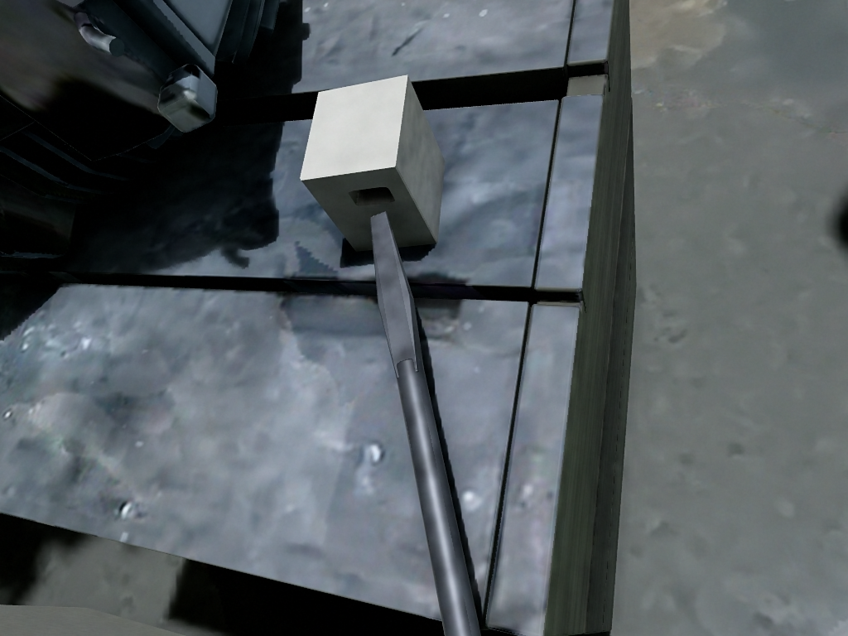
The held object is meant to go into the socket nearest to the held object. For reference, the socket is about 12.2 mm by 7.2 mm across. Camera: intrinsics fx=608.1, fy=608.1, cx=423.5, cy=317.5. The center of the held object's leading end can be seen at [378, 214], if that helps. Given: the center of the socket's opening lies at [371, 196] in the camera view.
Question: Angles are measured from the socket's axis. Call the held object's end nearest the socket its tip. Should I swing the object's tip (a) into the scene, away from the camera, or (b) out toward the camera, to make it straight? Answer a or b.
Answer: b
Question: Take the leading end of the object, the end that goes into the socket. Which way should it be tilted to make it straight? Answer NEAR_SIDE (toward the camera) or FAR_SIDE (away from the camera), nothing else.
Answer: NEAR_SIDE
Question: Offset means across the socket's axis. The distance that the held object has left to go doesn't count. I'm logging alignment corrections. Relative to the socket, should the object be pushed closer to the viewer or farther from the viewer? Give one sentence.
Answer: It should be pushed closer to the viewer.
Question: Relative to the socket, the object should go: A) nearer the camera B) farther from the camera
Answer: A
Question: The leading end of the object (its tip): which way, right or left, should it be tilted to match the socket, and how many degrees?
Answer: Right, 14.9°
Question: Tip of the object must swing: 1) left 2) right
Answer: 2
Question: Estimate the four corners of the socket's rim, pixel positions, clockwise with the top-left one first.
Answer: [346, 191], [387, 186], [396, 201], [357, 206]
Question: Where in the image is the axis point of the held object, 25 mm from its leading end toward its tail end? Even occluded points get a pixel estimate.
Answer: [392, 286]
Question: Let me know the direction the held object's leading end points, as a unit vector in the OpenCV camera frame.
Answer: [-0.19, -0.84, 0.50]
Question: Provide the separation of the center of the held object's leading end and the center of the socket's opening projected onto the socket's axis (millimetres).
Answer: 4
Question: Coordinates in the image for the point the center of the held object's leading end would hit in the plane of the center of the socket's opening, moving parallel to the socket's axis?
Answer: [380, 202]
